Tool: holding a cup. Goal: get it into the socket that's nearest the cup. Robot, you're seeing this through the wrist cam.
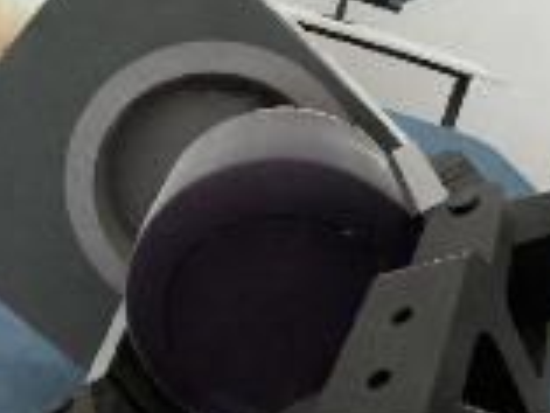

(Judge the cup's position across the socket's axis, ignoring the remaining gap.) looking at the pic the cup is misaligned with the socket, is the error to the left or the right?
to the right
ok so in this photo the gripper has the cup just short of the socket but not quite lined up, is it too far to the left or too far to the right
too far to the right
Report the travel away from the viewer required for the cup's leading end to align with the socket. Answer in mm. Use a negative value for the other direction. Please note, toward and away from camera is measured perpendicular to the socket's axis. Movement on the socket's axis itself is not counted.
-1.1
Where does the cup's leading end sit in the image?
(286, 229)
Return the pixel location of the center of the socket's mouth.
(213, 195)
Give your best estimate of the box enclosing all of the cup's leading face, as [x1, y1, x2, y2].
[163, 106, 408, 336]
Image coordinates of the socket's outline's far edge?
(194, 303)
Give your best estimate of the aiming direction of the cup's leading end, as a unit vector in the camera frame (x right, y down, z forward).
[-0.03, -0.43, 0.90]
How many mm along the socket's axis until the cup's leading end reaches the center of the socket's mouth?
9.4 mm
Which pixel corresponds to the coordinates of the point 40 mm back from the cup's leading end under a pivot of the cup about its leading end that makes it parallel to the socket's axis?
(282, 315)
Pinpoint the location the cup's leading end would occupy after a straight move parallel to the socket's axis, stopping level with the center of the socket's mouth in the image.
(287, 215)
